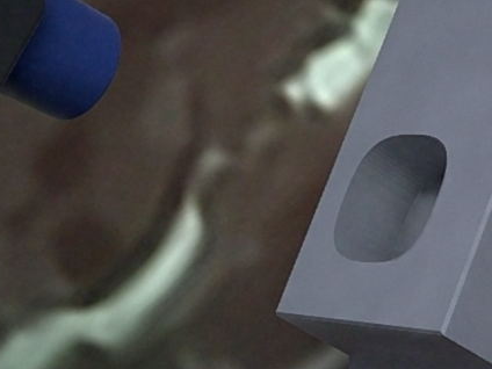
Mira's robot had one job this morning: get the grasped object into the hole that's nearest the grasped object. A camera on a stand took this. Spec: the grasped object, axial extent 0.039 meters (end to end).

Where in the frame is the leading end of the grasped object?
x=81, y=67

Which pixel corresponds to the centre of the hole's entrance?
x=389, y=197

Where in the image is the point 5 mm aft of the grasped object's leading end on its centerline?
x=54, y=53

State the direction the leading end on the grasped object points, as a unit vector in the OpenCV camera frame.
[0.60, 0.34, 0.73]

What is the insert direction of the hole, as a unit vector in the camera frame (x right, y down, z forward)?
[0.63, 0.43, 0.65]

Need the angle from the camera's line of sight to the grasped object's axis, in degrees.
55

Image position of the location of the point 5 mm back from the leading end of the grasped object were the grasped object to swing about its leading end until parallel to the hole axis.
x=53, y=50

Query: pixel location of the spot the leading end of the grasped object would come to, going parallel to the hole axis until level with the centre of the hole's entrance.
x=362, y=237

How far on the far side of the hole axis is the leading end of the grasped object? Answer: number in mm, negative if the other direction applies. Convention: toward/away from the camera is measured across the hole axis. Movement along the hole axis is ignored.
1

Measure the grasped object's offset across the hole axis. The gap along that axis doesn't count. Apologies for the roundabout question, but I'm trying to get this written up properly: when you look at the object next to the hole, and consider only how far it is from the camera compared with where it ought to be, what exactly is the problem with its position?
It's too far from the camera

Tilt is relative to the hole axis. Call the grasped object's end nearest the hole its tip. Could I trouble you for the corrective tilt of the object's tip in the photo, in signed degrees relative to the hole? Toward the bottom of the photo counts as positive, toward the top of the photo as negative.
+3°

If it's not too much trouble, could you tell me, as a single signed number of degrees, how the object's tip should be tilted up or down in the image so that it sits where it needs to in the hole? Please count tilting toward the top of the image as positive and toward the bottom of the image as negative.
-3°

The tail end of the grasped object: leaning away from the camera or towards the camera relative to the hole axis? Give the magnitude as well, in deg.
6° towards
